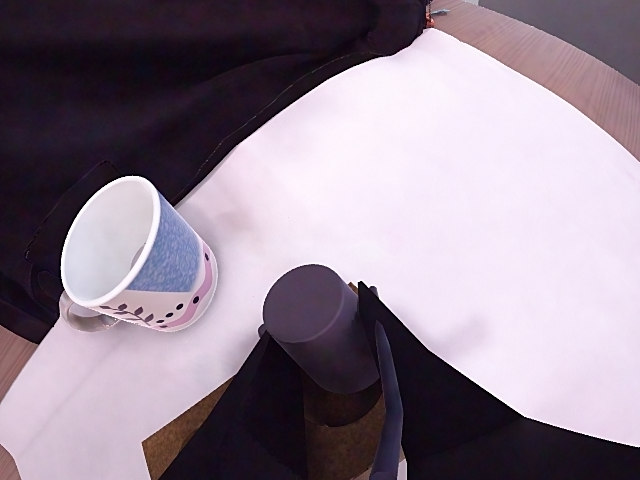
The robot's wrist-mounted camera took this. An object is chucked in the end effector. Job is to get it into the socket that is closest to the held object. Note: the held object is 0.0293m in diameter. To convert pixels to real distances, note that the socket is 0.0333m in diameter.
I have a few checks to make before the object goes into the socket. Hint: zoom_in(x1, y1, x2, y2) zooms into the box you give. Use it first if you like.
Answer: zoom_in(240, 230, 470, 460)
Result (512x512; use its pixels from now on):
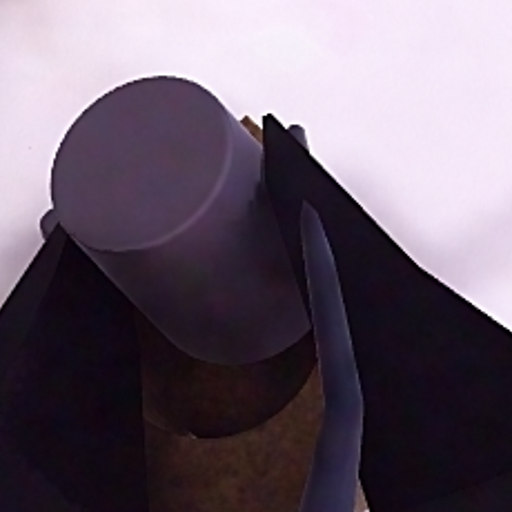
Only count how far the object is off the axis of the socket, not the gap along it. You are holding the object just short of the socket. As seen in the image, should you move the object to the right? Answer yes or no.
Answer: No
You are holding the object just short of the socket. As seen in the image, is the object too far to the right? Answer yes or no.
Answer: Yes
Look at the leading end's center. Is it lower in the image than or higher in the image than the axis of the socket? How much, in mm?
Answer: higher, 7.8 mm
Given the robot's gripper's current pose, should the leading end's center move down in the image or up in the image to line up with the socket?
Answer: down
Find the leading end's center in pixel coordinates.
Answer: (238, 267)
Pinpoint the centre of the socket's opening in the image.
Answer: (212, 328)
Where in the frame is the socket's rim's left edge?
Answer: (110, 340)
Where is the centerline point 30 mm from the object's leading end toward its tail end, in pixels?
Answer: (153, 177)
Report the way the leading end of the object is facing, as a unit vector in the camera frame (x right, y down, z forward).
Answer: [0.38, 0.61, 0.69]
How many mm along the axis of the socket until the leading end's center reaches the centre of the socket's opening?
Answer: 3.1 mm
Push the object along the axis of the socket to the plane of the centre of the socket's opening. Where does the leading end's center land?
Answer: (245, 274)
